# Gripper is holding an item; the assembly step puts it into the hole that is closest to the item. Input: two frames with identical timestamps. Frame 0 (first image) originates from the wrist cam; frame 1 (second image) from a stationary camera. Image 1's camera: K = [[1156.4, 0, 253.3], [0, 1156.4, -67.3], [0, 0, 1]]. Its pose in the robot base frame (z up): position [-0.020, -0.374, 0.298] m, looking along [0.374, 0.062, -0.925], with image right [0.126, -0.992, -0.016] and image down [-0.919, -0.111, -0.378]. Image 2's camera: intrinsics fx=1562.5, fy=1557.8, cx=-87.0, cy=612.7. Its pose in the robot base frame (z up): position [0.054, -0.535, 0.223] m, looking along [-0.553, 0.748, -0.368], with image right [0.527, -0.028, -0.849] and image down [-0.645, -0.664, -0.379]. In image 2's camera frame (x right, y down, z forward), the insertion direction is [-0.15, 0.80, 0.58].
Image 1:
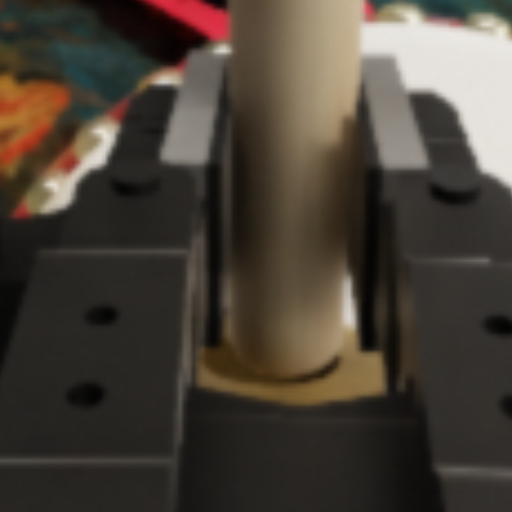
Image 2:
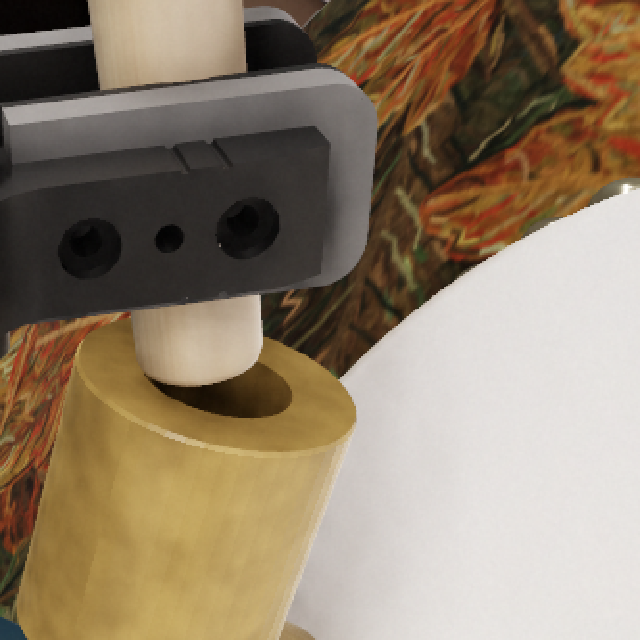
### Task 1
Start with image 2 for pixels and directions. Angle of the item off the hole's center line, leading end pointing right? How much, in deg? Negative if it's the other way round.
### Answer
19
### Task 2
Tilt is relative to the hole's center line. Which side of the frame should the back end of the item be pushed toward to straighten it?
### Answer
Right
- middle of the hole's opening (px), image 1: (270, 357)
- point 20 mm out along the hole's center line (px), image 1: (272, 209)
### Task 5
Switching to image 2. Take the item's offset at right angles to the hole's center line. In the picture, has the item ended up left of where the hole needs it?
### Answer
Yes
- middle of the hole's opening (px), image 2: (216, 379)
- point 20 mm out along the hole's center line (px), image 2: (262, 226)
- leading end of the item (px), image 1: (285, 341)
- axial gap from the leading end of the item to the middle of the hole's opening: 3.5 mm
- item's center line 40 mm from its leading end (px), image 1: (294, 70)
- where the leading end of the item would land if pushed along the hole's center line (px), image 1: (285, 367)
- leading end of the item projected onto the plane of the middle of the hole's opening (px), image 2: (192, 384)
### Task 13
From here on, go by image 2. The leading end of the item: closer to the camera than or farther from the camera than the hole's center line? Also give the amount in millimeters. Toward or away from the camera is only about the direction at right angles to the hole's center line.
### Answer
closer, 3.1 mm
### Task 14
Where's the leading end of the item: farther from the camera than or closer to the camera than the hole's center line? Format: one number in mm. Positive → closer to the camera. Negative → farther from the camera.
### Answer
3.1
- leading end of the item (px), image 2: (199, 358)
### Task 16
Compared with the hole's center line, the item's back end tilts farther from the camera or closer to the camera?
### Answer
closer
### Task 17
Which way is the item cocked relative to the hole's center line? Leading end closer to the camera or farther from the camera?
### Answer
farther
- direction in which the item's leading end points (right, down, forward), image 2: [0.19, 0.77, 0.60]
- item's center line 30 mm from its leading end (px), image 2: (176, 119)
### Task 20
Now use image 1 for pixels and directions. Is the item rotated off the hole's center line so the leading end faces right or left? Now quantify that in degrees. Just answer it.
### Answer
left, 1°
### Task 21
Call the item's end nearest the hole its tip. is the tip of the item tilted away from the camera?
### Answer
yes
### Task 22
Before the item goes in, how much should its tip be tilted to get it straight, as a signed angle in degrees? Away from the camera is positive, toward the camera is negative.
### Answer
-20°
